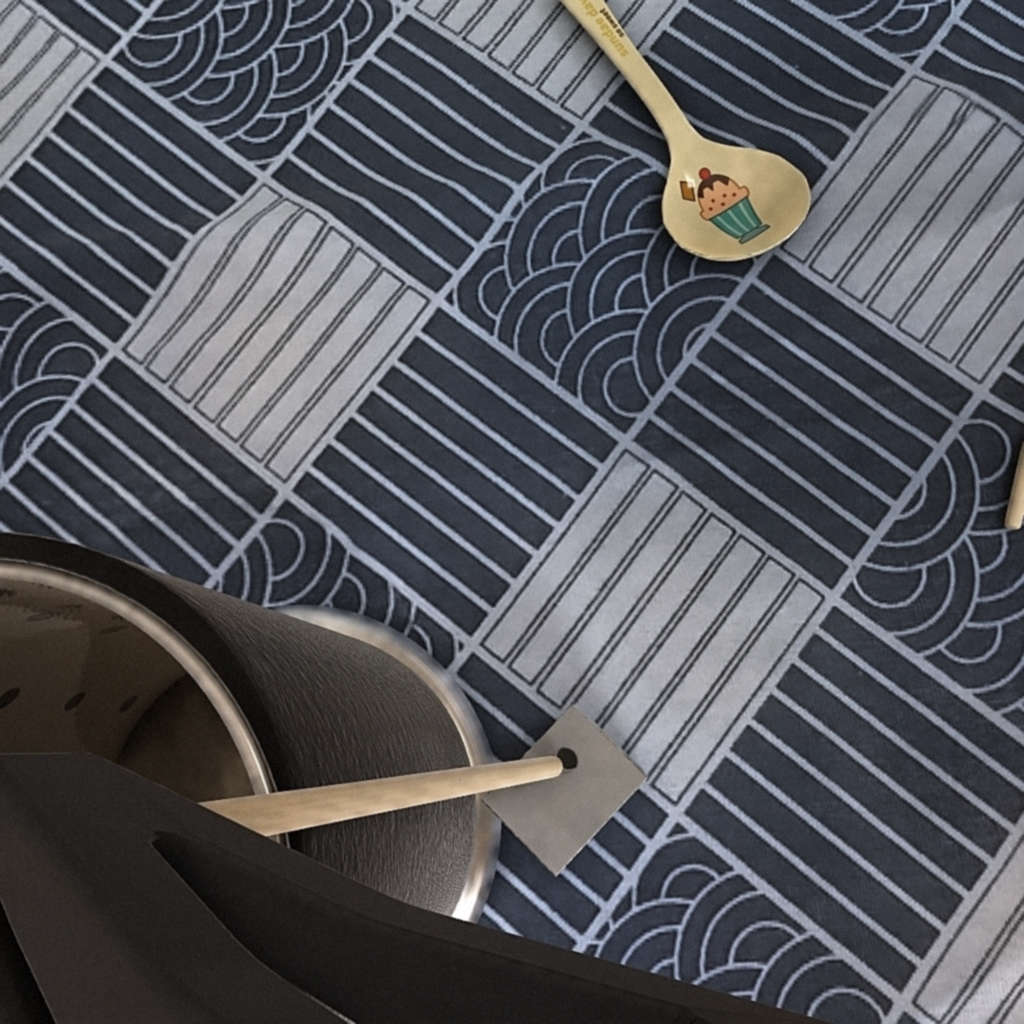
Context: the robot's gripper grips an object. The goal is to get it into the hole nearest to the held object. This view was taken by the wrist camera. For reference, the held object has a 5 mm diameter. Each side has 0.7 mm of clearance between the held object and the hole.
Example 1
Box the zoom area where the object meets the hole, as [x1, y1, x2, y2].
[500, 710, 600, 810]
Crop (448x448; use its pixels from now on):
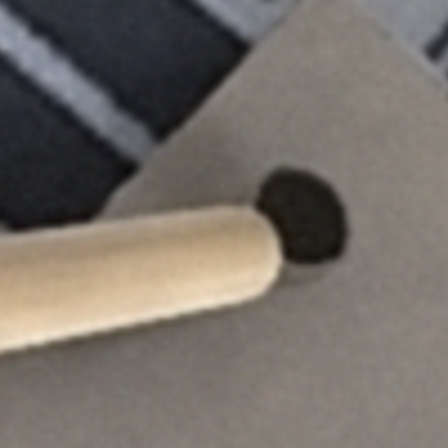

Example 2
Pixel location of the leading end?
(239, 252)

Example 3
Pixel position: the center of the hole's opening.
(288, 227)

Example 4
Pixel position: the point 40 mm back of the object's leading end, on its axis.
(13, 290)

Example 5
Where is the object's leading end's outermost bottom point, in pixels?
(239, 301)

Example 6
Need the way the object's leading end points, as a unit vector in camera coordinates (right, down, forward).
[0.29, 0.19, 0.94]

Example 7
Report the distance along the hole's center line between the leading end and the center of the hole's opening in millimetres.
Can't tell exactly when looking along the axis: roughly 0 to 15 mm. A side view would settle it.

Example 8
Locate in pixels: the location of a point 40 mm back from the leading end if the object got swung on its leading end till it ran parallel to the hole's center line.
(190, 290)

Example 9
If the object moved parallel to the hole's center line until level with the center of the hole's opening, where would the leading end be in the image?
(242, 250)

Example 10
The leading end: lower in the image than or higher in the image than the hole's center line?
lower

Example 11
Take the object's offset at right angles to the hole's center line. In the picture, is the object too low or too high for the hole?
It's too low in the picture.

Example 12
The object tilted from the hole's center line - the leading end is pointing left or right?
right

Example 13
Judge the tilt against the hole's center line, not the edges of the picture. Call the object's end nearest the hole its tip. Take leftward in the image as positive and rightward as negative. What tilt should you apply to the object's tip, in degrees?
12°
